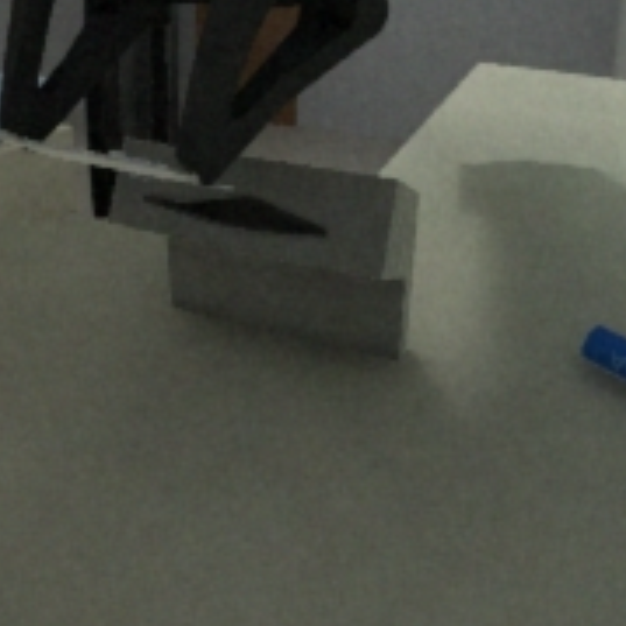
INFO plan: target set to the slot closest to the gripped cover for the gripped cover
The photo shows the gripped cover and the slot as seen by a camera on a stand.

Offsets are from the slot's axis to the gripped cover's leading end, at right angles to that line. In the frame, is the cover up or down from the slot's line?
It's up from the line in the frame.
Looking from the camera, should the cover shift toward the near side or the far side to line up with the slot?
Near side
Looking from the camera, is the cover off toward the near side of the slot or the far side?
Far side
